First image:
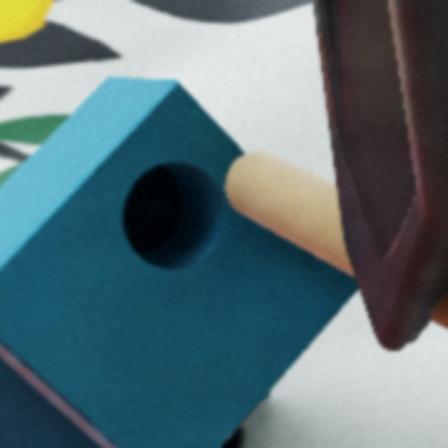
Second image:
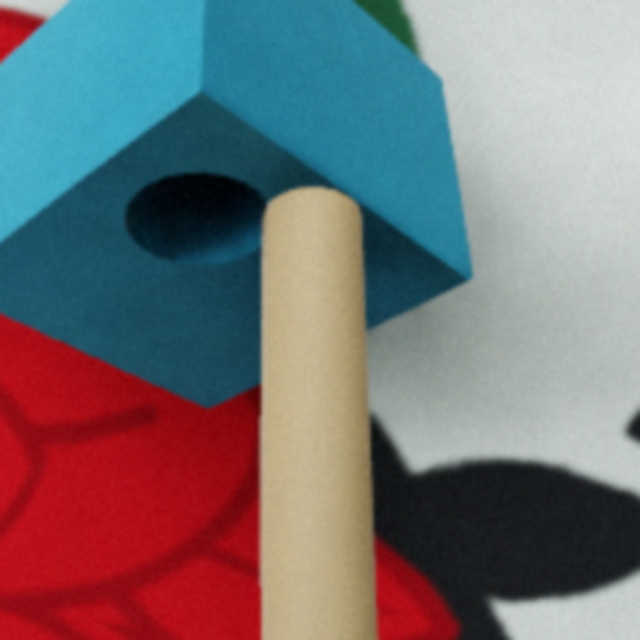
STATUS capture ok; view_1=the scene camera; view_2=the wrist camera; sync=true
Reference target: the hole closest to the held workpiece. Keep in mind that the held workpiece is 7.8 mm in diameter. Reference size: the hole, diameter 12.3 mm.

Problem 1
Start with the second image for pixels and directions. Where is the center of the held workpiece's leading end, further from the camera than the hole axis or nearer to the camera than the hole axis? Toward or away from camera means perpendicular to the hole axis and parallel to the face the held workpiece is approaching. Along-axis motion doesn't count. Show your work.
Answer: The second image: leading end at (312, 210), hole at (199, 221)
The first image: leading end at (255, 183), hole at (175, 216)
Let g be the gap along the axis, d the offset away from the second image's camera, and s the offset to the right in the second image
s ≈ 9.1 mm
In the second image it looks -1.1 mm out along the axis: 0.79 g + 0.62 d - 0.04 s = -1.1
In the first image it looks -6.0 mm across the axis (down is positive): 0.95 d - 0.3 s = -6.0
Solving: g = 1.8 mm, d = -3.4 mm
Answer: nearer
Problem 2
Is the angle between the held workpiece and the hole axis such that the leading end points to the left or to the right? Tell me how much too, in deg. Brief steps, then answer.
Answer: Leading end at (312, 210)
30 mm back along its center line: (318, 587)
If it were straight, that would be at (333, 574)
The difference has a component of 12.9 px to the left
At about 14.99 px/mm, that's 12.9 / 14.99 = 0.9 mm
Its tail end leans asin(0.9 / 30) = 2° that way, so its leading end points to the right
Answer: right, 2 degrees
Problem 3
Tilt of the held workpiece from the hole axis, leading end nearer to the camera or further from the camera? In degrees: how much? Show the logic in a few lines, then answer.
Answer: If it were straight, the held workpiece would be seen about 51° from end-on
It's seen about 58° from end-on
Its tail end leans 58 - 51 = 7° further from the camera, so its leading end points nearer to the camera
Answer: nearer, 7 degrees
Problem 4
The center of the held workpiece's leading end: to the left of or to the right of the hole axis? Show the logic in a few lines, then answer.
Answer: Leading end at (312, 210), hole at (199, 221)
Gap along the axis ≈ 1.9 mm
Pushed straight in, it lands at (311, 192)
Its miss has a component of 112.3 px to the right
Scale that way ≈ 12.3 px/mm
Offset = 112.3 / 12.3 = 9.1 mm
Answer: right
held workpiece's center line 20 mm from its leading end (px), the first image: (322, 217)
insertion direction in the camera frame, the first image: [-0.49, -0.11, 0.87]
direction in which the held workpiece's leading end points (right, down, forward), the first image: [-0.46, -0.21, 0.86]
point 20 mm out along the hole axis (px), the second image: (196, 439)
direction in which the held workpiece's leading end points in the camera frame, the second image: [-0.03, -0.91, 0.42]
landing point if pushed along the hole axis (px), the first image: (249, 182)
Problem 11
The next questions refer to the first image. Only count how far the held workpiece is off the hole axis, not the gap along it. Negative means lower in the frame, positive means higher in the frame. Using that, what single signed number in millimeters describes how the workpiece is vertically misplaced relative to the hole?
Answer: +5.7 mm
